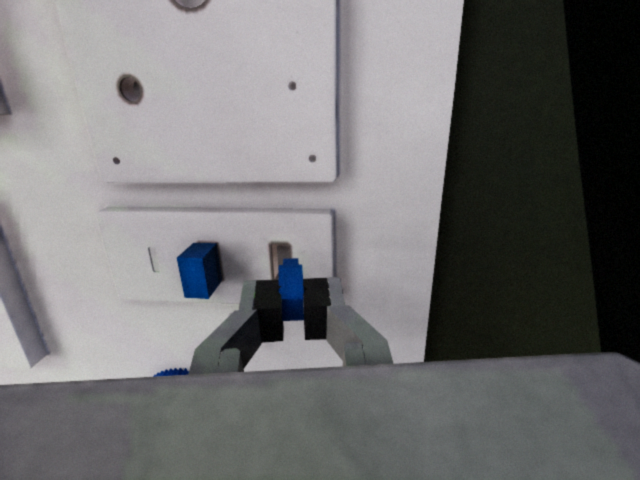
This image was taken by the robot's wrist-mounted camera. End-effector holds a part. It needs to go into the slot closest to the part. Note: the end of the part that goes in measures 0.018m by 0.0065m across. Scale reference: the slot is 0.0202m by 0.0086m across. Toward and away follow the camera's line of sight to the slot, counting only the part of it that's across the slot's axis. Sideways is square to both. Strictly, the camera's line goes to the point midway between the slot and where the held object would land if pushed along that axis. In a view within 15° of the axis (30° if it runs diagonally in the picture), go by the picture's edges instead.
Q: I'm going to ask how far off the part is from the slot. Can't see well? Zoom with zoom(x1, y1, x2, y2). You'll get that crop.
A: zoom(240, 210, 370, 340)
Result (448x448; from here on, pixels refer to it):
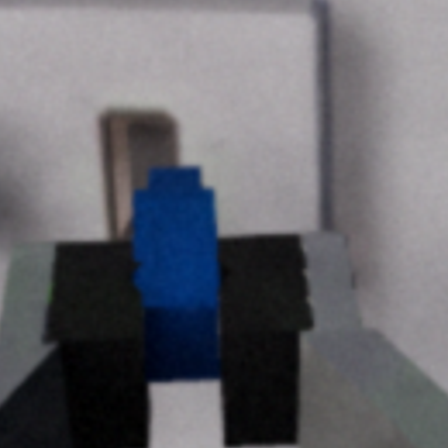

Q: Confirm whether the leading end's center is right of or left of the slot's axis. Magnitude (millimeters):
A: 7.0 mm right

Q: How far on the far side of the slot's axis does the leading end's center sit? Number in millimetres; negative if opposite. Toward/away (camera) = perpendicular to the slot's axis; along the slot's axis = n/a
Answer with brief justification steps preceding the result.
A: Leading end at [178, 230], slot at [141, 184]
Gap along the axis ≈ 21.7 mm
Pushed straight in, it lands at [205, 156]
Its miss has a component of 49.6 px closer to the camera
Scale that way ≈ 6.29 px/mm
Offset = 49.6 / 6.29 = 7.9 mm
So: -7.9

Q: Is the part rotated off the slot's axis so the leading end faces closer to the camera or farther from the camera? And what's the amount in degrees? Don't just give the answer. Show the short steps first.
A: Leading end at [178, 230]
20 mm back along its center line: [179, 317]
If it were straight, that would be at [147, 318]
The difference has a component of 10.2 px closer to the camera
At about 7.7 px/mm, that's 10.2 / 7.7 = 1.3 mm
Its tail end leans asin(1.3 / 20) = 4° that way, so its leading end points farther from the camera
So: 4° farther

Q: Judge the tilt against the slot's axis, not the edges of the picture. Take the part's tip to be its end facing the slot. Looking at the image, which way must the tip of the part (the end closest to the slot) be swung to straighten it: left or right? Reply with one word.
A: right

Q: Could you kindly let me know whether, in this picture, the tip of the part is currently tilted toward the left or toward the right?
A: The tip is tilted toward the left.

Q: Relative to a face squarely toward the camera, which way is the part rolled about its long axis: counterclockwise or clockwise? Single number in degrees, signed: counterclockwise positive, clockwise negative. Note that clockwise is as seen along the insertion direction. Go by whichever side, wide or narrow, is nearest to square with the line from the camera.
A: 3
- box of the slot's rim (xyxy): [106, 118, 174, 247]
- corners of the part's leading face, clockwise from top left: [148, 167], [201, 164], [207, 291], [157, 294]
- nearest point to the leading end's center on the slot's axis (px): [106, 260]
